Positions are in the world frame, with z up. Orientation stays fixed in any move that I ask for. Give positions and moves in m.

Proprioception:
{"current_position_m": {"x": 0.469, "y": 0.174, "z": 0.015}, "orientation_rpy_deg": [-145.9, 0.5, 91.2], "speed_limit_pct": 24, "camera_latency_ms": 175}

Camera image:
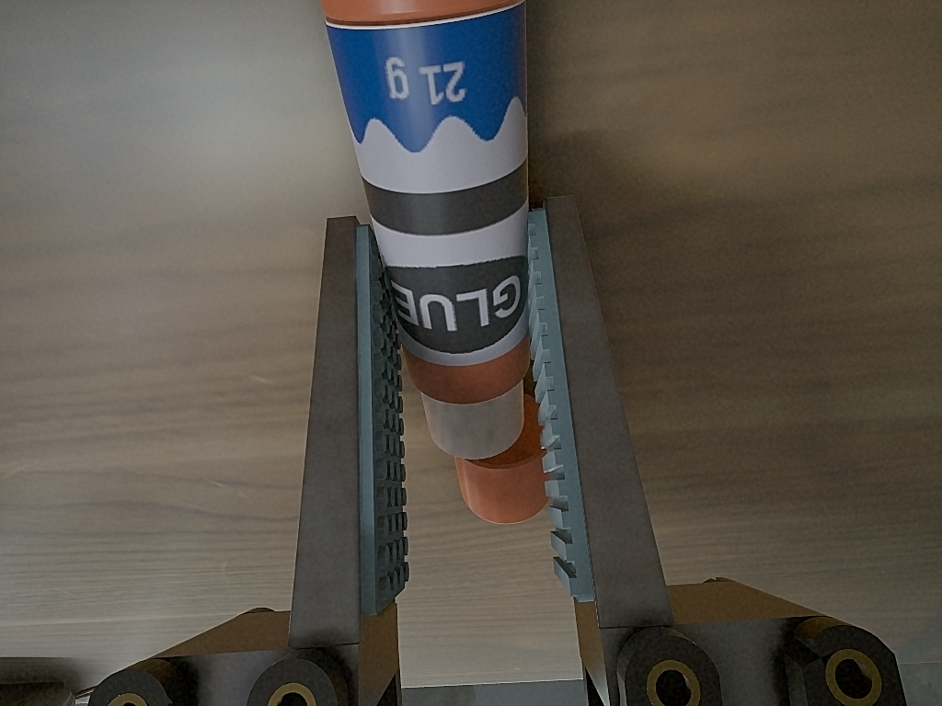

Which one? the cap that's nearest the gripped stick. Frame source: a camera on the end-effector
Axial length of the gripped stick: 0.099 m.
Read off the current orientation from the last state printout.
[-145.9, 0.5, 91.2]
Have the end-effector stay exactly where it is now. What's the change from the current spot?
{"x": 0.000, "y": 0.000, "z": 0.000}
